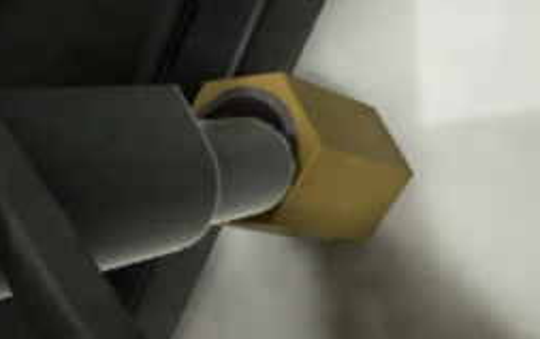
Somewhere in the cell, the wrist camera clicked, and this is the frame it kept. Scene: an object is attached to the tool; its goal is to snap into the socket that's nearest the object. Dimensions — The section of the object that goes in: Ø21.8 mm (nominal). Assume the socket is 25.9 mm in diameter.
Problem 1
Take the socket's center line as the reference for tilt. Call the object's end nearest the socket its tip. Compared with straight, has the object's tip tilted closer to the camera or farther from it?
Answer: Farther from the camera.
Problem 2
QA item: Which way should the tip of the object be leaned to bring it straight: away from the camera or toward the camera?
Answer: The tip should be leaned 7° toward the camera.
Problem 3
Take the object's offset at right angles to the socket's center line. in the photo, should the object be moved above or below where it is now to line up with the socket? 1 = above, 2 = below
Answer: 1
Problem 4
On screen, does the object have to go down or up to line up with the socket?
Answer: Up
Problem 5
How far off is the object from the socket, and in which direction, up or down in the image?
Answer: 3.0 mm down
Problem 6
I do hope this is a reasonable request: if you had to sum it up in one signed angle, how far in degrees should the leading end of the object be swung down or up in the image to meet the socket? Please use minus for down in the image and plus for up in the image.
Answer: -12°
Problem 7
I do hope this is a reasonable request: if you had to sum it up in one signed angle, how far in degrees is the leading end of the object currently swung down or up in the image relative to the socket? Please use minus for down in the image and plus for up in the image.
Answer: +12°
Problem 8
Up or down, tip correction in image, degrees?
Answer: Down 12°
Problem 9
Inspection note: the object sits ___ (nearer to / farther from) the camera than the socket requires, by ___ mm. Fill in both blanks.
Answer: Nearer to, 10.3 mm
